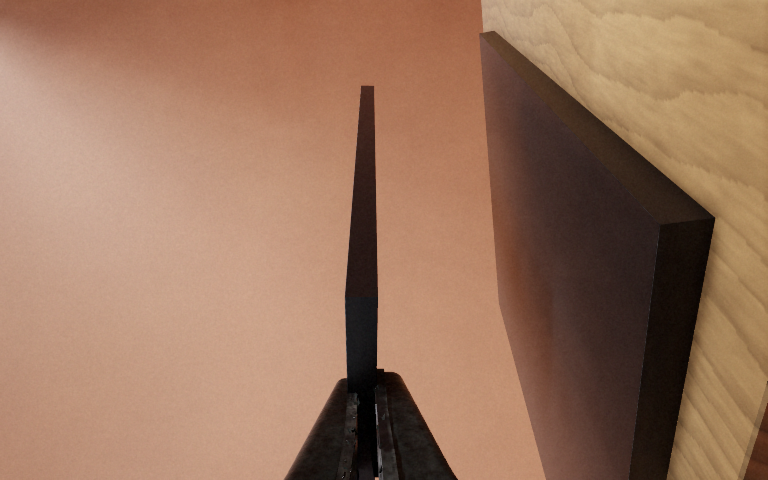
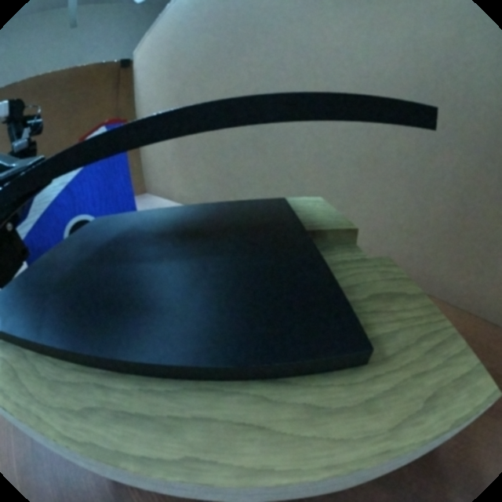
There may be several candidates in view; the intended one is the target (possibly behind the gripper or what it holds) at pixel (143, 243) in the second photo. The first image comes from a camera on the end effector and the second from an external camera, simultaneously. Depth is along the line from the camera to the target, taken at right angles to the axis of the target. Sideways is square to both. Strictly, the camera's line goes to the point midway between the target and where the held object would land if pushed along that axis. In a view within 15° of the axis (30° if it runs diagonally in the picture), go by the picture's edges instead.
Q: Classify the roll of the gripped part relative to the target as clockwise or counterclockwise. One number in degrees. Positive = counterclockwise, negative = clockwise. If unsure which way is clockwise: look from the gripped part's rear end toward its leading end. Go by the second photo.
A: -1
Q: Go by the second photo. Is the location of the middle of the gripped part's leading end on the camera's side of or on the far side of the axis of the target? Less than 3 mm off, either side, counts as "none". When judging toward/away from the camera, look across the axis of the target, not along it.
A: far side
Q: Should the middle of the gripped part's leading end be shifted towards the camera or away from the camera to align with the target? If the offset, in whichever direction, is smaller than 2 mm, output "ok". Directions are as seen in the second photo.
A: towards
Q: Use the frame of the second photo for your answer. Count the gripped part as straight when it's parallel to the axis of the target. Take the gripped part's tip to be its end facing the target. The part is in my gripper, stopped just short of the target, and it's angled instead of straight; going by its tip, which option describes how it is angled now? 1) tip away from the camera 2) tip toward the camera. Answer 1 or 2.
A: 1
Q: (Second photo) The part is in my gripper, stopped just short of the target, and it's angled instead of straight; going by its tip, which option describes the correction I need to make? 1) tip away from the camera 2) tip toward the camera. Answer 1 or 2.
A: 2
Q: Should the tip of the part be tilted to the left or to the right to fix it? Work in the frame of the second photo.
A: The tip should be tilted to the left.
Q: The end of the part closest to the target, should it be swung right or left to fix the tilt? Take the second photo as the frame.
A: It should be swung left.
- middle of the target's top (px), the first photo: (527, 289)
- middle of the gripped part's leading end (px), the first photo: (373, 310)
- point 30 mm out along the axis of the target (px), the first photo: (415, 302)
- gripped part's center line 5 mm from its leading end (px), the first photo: (357, 310)
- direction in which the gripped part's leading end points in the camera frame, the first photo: [1.00, 0.01, 0.03]
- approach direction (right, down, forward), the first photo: [0.98, -0.13, -0.12]
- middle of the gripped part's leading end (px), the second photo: (177, 121)
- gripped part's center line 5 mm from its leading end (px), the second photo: (175, 110)
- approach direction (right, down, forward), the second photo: [0.06, 0.89, 0.45]
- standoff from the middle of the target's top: 46 mm
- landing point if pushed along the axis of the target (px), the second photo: (191, 226)
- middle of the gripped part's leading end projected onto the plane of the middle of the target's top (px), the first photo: (516, 294)
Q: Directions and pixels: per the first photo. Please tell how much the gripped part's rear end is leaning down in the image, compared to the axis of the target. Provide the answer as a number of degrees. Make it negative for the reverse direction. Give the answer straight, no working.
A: -7
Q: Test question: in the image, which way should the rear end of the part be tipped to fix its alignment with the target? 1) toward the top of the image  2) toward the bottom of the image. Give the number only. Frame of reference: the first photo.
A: 2
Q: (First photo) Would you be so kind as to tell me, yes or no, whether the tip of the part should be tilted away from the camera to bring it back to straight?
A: No
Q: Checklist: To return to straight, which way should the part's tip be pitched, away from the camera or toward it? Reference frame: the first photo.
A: The tip should be pitched 10° toward the camera.
